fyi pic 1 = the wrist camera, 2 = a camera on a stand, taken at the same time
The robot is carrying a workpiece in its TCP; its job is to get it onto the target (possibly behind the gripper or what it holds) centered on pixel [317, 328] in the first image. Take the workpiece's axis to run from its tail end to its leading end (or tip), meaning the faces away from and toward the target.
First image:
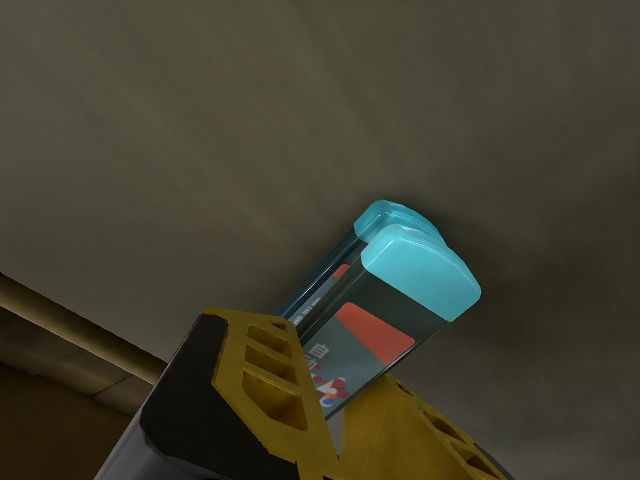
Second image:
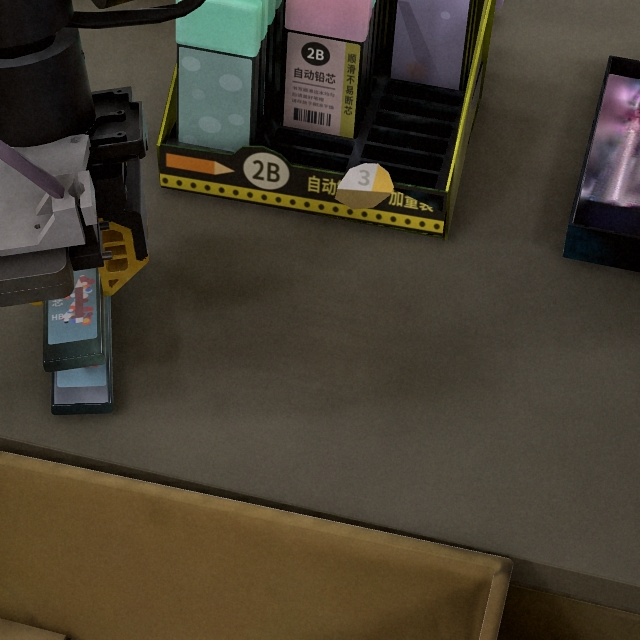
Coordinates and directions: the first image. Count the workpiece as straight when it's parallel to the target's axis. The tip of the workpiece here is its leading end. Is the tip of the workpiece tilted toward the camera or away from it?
away

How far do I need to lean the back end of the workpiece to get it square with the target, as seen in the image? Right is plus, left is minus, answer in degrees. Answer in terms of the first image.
4.1°

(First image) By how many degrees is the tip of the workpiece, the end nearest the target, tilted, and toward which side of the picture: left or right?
4.1° to the right

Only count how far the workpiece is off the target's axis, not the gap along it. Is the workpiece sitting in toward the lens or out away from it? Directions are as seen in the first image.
in

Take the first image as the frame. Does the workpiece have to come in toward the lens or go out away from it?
out

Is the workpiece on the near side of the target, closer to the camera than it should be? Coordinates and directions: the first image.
Yes
